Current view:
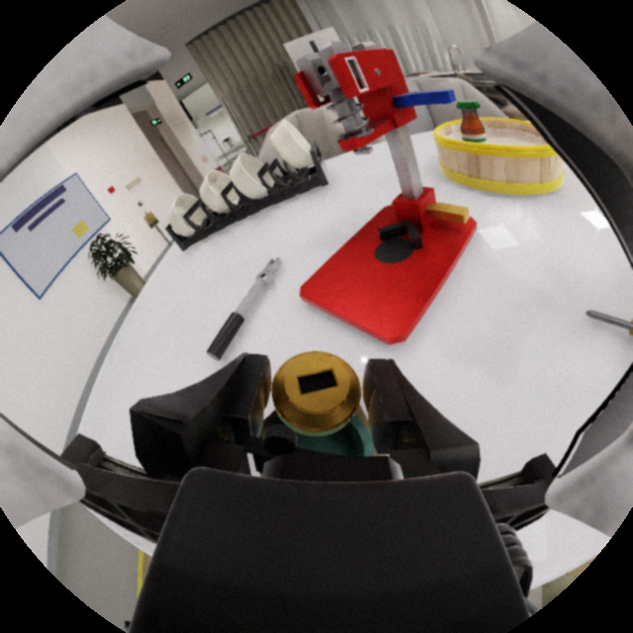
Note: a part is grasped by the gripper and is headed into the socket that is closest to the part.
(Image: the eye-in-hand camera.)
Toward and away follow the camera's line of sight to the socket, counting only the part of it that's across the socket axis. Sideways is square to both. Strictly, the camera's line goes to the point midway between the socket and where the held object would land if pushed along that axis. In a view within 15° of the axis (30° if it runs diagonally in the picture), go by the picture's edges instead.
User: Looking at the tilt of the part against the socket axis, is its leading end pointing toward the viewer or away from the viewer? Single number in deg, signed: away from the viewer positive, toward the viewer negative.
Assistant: +6
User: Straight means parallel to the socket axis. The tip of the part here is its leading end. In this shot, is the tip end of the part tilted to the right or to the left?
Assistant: It's tilted to the right.
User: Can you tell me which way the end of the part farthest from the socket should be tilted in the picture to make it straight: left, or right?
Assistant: Right
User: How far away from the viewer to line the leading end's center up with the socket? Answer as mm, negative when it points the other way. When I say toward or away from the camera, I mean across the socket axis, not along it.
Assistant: -24
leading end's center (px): (315, 395)
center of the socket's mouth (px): (319, 450)
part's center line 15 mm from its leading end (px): (317, 383)
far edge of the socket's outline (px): (335, 412)
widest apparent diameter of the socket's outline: 91 px
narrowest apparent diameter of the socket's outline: 84 px
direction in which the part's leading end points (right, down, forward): [-0.04, 0.65, 0.76]
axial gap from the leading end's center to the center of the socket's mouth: 7 mm
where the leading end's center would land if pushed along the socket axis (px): (314, 401)
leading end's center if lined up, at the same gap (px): (322, 446)
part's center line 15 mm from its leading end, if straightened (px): (320, 381)
